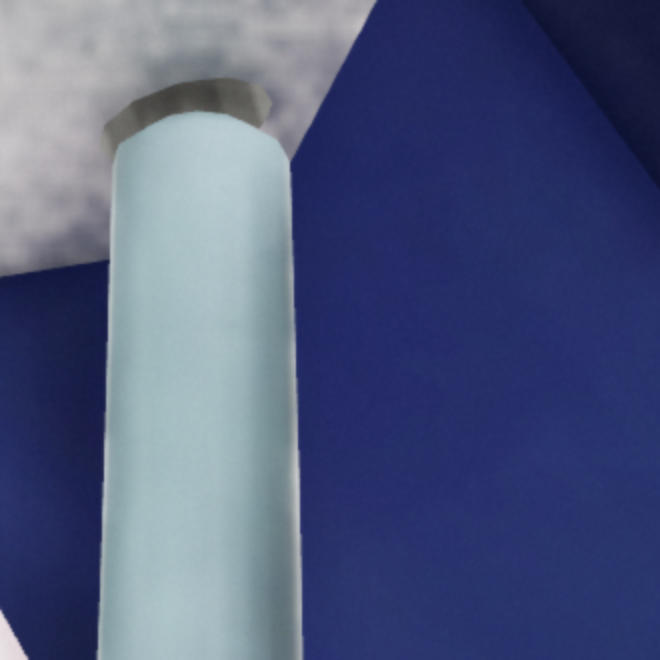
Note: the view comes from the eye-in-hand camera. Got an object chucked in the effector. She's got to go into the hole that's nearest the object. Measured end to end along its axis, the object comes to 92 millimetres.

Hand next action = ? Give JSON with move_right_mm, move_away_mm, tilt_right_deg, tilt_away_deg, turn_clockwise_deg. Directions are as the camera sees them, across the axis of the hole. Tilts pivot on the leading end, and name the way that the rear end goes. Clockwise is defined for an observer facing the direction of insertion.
{"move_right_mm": -1.2, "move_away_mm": 3.4, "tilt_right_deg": 15, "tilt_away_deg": 5, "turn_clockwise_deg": 0}
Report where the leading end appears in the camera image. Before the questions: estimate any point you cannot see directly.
(202, 140)
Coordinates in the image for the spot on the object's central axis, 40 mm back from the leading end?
(197, 524)
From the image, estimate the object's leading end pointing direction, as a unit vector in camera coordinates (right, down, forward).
[0.00, -0.93, 0.38]
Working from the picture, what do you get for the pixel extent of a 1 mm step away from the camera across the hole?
4.3
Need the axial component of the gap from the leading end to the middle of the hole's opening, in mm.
4 mm
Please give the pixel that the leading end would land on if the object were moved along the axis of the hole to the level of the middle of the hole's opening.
(192, 108)
